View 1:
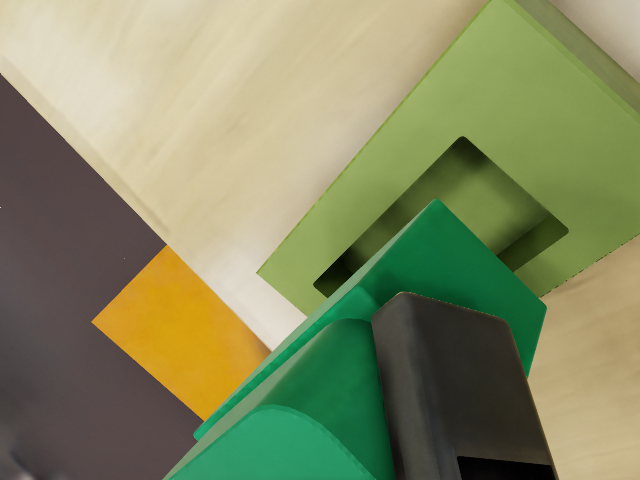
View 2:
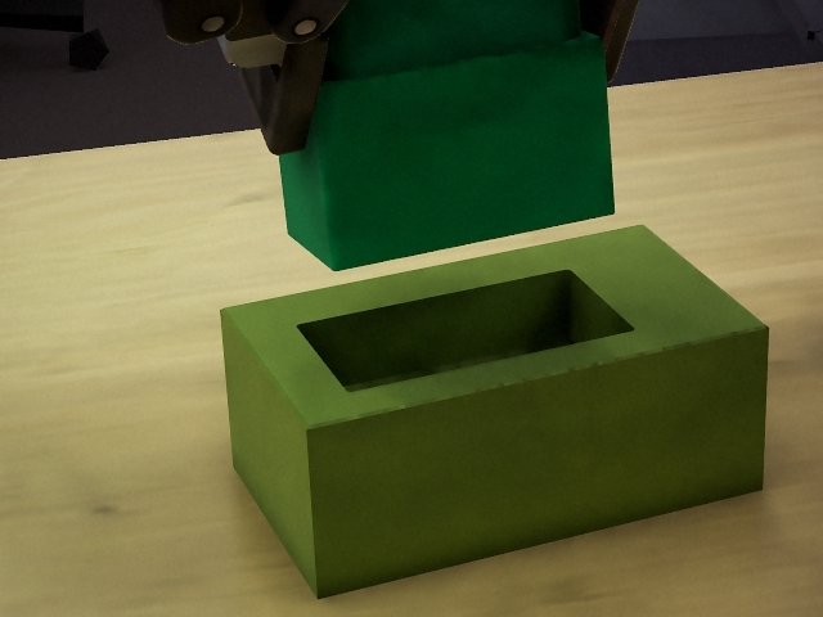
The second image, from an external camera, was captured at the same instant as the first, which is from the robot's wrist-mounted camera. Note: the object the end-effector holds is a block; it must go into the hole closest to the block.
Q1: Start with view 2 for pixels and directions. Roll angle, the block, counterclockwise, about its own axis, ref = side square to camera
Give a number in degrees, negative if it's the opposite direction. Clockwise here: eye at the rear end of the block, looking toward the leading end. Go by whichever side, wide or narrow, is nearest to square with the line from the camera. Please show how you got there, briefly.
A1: Across its leading end, its midline runs from (309, 252) to (585, 196)
Square to the camera, that would run from (301, 237) to (598, 210)
So it's rolled about 20° counterclockwise
Final answer: 20
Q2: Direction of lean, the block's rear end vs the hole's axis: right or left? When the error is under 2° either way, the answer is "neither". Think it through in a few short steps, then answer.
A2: Leading end at (450, 224)
30 mm back along its center line: (437, 85)
If it were straight, that would be at (445, 90)
The difference has a component of 8.3 px left
At about 4.87 px/mm, that's 8.3 / 4.87 = 1.7 mm
Its rear end leans asin(1.7 / 30) = 3° that way, so its leading end points right
Final answer: left
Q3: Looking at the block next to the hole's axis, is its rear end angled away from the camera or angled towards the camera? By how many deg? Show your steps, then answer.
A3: Leading end at (450, 224)
30 mm back along its center line: (437, 85)
If it were straight, that would be at (445, 90)
The difference has a component of 6.4 px away from the camera
At about 1.73 px/mm, that's 6.4 / 1.73 = 3.7 mm
Its rear end leans asin(3.7 / 30) = 7° that way, so its leading end points towards the camera
Final answer: away, 7°
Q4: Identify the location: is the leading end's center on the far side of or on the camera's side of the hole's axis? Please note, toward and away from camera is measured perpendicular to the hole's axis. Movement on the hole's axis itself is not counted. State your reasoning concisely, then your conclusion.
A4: View 2: leading end at (450, 224), hole at (464, 327)
View 1: leading end at (394, 327), hole at (423, 261)
Let g be the gap along the axis, d the offset away from view 2's camera, and s the offset to the right in view 2
s ≈ -2.3 mm
In view 2 it looks 21.9 mm out along the axis: 0.89 g + 0.45 d = 21.9
In view 1 it looks 16.8 mm out along the axis: 0.57 g - 0.57 d - 0.59 s = 16.8
Solving: g = 25.4 mm, d = -1.7 mm
Final answer: camera's side
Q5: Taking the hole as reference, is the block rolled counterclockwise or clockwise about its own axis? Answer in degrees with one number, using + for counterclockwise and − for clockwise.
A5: 0
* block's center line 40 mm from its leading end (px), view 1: (310, 447)
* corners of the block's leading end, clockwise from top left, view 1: (283, 340), (436, 196), (549, 308), (362, 423)
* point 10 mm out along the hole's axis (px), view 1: (414, 282)
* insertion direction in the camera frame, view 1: [0.38, -0.49, 0.79]
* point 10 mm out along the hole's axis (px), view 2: (463, 286)
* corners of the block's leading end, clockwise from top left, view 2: (286, 234), (555, 180), (617, 214), (333, 272)
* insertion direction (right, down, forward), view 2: [0.04, 0.90, 0.44]
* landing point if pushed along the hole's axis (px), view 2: (453, 331)
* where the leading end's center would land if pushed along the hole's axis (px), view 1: (418, 269)
